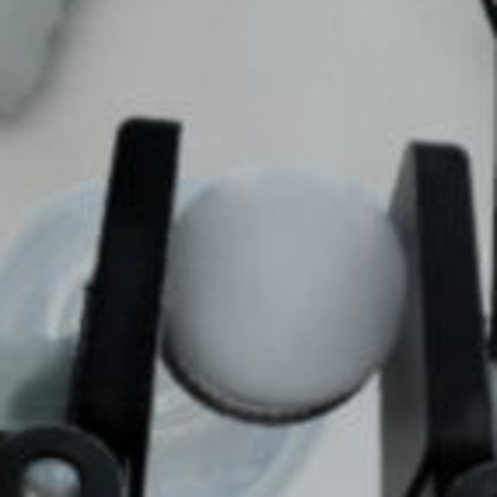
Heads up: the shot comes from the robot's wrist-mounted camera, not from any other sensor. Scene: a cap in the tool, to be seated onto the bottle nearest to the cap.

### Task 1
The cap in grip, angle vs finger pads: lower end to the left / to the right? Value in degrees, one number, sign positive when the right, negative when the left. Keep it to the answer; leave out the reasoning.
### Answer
0

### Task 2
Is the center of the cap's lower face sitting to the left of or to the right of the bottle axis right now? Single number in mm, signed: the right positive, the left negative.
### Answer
+12.9
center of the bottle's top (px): [153, 326]
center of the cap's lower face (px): [271, 304]
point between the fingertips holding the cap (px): [285, 179]

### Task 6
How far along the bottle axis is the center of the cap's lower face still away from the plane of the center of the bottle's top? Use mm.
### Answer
Can't tell exactly from nearly end-on: roughly 22 to 41 mm. A look from the side would settle it.
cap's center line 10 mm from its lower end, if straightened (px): [279, 293]
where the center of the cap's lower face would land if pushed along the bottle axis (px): [253, 327]
